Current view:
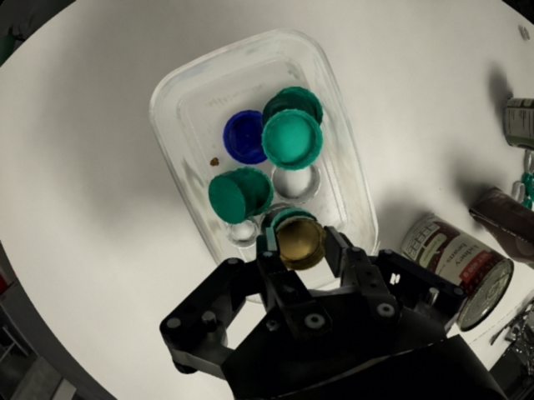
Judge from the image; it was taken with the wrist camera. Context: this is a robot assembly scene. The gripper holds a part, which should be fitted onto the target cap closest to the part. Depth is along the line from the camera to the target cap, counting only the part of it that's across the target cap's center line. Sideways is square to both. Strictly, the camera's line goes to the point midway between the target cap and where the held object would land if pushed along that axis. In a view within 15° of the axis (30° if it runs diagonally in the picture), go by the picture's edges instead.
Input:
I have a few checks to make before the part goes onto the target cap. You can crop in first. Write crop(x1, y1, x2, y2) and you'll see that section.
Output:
crop(220, 170, 330, 280)
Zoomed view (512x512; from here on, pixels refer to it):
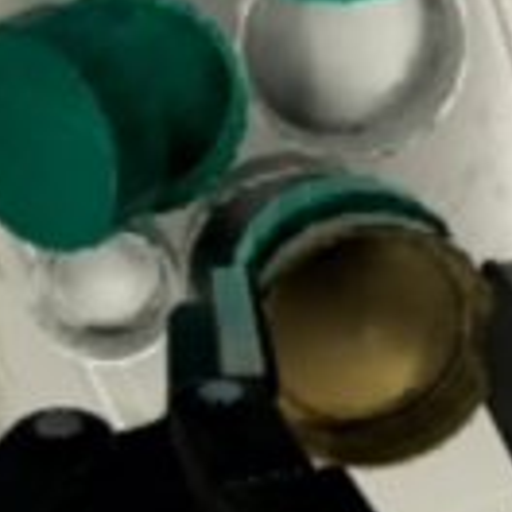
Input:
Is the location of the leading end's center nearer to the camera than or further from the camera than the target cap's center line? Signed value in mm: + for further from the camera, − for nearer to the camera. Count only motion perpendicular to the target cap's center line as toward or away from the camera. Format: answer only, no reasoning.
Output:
0
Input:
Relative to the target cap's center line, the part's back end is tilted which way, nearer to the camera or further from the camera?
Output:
Nearer
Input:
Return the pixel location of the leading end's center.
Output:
[362, 328]
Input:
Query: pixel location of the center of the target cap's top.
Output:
[353, 305]
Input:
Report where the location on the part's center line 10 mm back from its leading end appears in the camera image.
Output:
[373, 350]
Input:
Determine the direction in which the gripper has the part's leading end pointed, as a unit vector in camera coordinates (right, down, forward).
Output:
[-0.04, -0.17, 0.99]
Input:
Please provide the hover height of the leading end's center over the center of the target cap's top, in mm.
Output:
8 mm
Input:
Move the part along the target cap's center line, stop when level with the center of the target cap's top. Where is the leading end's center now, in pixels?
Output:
[353, 306]
